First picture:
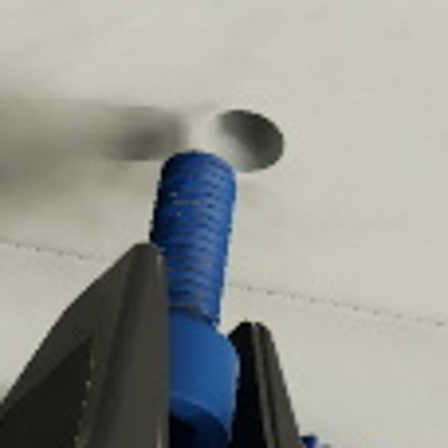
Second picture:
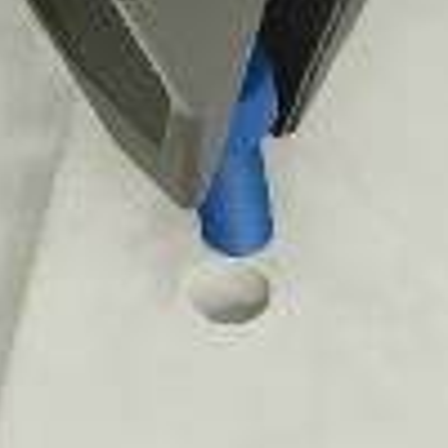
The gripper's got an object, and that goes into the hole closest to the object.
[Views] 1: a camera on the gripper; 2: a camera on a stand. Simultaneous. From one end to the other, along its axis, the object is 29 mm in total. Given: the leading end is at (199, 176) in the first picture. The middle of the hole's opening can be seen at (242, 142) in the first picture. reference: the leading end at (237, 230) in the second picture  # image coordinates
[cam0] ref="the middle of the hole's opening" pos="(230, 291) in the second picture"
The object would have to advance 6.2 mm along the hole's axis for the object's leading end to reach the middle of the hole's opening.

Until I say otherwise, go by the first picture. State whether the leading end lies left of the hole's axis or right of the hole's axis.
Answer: Left
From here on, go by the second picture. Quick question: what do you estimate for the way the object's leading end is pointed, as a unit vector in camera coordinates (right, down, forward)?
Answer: [0.19, 0.59, 0.79]
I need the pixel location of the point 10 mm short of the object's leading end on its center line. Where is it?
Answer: (228, 175)
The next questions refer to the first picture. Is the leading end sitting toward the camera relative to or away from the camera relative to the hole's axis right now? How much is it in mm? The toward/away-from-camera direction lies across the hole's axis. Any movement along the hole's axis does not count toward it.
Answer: 0.3 mm toward
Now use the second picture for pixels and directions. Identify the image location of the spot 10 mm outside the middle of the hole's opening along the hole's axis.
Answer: (230, 238)
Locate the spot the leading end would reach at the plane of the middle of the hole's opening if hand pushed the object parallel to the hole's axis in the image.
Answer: (237, 264)
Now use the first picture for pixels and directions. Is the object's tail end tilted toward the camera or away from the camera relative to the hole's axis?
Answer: Away
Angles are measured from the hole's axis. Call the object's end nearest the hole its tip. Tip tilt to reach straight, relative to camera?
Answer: 6.1° away from the camera.
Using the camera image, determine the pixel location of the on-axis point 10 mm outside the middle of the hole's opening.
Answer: (232, 211)
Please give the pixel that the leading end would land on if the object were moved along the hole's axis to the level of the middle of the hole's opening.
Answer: (206, 134)
